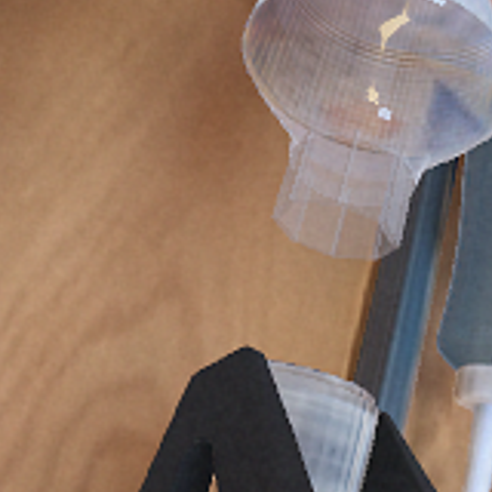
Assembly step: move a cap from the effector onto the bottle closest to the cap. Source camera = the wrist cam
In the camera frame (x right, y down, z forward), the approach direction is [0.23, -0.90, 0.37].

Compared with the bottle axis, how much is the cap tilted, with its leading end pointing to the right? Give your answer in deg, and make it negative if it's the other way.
-1

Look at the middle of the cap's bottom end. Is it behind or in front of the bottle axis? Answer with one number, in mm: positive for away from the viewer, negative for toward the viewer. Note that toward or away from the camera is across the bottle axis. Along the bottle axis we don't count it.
2

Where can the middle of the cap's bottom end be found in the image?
(297, 382)

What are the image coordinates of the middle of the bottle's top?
(335, 231)

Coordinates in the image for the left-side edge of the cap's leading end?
(221, 363)

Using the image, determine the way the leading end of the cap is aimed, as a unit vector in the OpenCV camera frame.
[0.22, -0.90, 0.38]

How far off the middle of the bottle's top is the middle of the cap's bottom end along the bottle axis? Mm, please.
29 mm

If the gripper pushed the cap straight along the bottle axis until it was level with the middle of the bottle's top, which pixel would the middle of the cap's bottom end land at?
(336, 235)

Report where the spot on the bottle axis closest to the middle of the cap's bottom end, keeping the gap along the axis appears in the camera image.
(295, 380)

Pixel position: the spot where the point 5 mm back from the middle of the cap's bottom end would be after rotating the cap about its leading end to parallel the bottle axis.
(290, 410)
